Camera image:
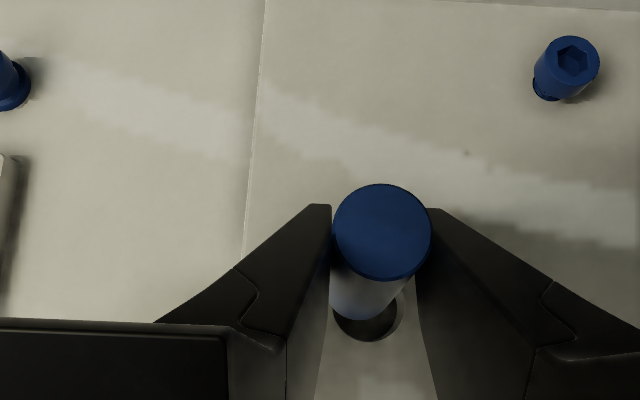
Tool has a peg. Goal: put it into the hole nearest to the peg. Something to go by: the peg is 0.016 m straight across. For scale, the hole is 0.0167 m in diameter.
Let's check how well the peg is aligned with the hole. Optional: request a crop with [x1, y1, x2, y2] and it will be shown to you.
[280, 210, 470, 400]
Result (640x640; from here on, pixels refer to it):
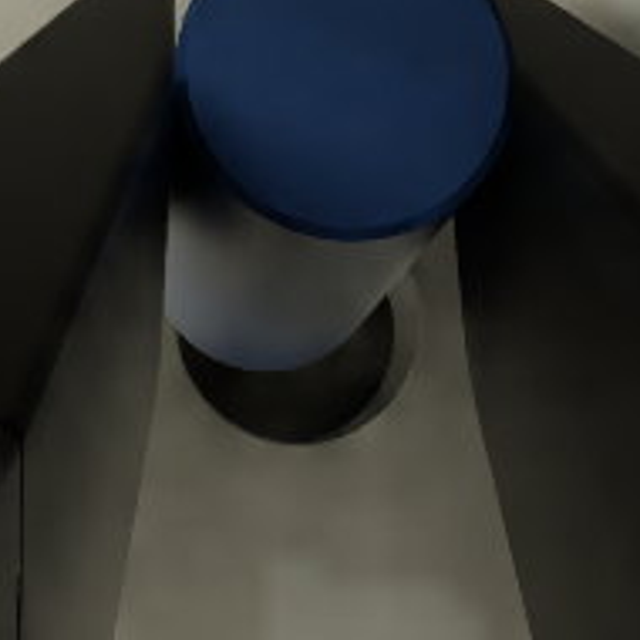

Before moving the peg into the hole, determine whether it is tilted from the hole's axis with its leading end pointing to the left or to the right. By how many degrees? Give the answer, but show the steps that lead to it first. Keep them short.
Leading end at [264, 255]
30 mm back along its center line: [306, 159]
If it were straight, that would be at [296, 206]
The difference has a component of 11.3 px to the right
At about 18.07 px/mm, that's 11.3 / 18.07 = 0.6 mm
Its rear end leans asin(0.6 / 30) = 1° that way, so its leading end points to the left
Answer: 1° left

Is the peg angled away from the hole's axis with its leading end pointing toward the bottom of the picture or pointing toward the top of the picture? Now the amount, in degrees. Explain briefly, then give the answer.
Leading end at [264, 255]
30 mm back along its center line: [306, 159]
If it were straight, that would be at [296, 206]
The difference has a component of 46.6 px toward the top of the picture
At about 18.02 px/mm, that's 46.6 / 18.02 = 2.6 mm
Its rear end leans asin(2.6 / 30) = 5° that way, so its leading end points toward the bottom of the picture
Answer: 5° down

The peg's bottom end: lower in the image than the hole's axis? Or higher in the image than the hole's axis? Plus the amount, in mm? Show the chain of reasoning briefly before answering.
Leading end at [264, 255], hole at [297, 318]
Gap along the axis ≈ 1.3 mm
Pushed straight in, it lands at [262, 257]
Its miss has a component of 61.3 px toward the top of the picture
Scale that way ≈ 14.45 px/mm
Offset = 61.3 / 14.45 = 4.2 mm
Answer: 4.2 mm higher
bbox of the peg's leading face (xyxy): [149, 143, 379, 371]
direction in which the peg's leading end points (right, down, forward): [-0.02, 0.31, 0.95]
